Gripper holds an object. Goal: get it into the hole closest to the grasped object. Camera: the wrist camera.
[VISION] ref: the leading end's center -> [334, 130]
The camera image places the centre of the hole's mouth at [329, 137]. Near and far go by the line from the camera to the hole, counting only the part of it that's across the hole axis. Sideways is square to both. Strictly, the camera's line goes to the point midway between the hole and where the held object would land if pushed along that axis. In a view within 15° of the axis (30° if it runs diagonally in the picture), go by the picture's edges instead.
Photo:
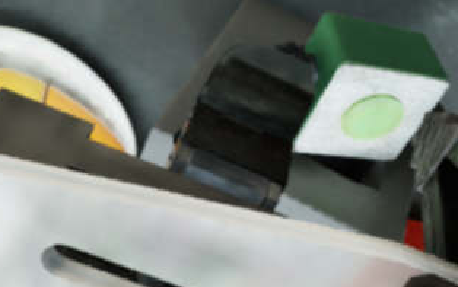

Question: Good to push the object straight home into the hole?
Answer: Not yet. Roll the object 29.8° clockwise, as seen from its rear end. Then slide it straight in.
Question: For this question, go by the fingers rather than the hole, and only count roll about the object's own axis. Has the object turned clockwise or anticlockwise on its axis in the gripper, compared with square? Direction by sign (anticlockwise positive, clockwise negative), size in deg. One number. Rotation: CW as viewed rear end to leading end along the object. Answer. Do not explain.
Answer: 22.9
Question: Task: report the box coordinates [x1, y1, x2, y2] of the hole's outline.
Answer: [260, 85, 390, 194]
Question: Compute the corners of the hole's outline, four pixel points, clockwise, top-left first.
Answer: [285, 85], [390, 140], [378, 194], [260, 134]
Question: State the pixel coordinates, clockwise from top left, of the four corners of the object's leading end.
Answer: [274, 99], [373, 112], [393, 161], [288, 152]
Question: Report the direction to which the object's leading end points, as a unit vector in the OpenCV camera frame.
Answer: [-0.43, 0.72, 0.55]
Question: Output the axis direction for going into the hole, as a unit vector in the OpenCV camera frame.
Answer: [-0.42, 0.71, 0.56]
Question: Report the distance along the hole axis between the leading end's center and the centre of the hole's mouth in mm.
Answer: 4 mm
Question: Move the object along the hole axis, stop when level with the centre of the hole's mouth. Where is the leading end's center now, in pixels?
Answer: [329, 137]
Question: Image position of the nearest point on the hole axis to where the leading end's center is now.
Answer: [334, 130]
